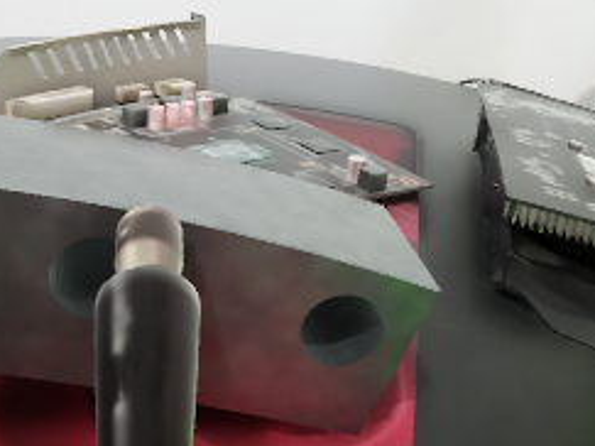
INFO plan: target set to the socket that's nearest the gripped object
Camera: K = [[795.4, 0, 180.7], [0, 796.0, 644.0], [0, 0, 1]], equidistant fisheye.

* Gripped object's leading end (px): (149, 225)
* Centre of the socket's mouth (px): (96, 278)
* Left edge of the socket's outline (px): (48, 282)
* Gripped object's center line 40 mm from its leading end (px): (143, 380)
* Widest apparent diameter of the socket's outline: 96 px
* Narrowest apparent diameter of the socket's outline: 81 px
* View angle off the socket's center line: 29°
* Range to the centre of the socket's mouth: 15.3 cm
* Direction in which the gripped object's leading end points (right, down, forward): [0.00, -0.89, 0.45]
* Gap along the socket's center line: 0.27 cm
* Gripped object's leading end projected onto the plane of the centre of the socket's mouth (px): (148, 219)

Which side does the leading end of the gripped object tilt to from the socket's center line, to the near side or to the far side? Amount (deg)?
Near side, 8°

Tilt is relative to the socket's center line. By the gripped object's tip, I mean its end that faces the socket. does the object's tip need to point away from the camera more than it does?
yes

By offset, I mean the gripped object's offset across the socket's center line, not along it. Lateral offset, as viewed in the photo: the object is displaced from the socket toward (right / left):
Right

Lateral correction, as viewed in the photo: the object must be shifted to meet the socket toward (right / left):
Left

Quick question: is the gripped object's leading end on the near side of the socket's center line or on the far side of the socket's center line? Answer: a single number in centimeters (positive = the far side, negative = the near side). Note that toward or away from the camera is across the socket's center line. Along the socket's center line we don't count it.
-1.17

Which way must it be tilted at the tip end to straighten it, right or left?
left

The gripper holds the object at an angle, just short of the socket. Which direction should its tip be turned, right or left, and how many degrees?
Left, 5 degrees
